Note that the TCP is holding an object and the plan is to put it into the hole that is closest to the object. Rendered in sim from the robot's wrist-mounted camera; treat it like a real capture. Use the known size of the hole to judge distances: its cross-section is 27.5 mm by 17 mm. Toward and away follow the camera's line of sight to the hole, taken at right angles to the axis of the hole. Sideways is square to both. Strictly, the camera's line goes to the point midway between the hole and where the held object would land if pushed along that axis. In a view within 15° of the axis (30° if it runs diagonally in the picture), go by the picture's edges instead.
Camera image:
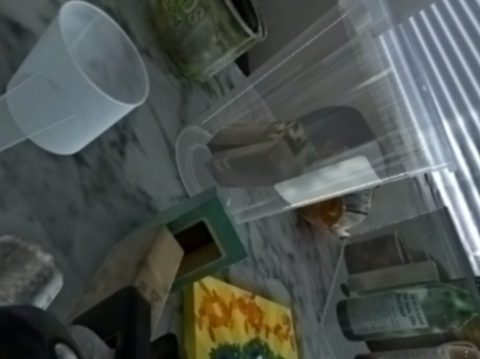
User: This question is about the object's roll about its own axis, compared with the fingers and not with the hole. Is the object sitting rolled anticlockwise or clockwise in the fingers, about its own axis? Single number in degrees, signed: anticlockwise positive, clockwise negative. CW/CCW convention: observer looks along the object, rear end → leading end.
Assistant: 0
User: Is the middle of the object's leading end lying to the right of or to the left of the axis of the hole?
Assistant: Left
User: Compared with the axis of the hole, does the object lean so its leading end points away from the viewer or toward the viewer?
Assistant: Toward
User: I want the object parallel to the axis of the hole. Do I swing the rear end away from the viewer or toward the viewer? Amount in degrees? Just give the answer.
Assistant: Toward, 22 degrees
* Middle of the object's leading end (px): [148, 248]
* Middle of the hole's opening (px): [182, 253]
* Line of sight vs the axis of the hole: 17 degrees
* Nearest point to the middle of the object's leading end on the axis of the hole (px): [180, 259]
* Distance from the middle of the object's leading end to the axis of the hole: 13 mm
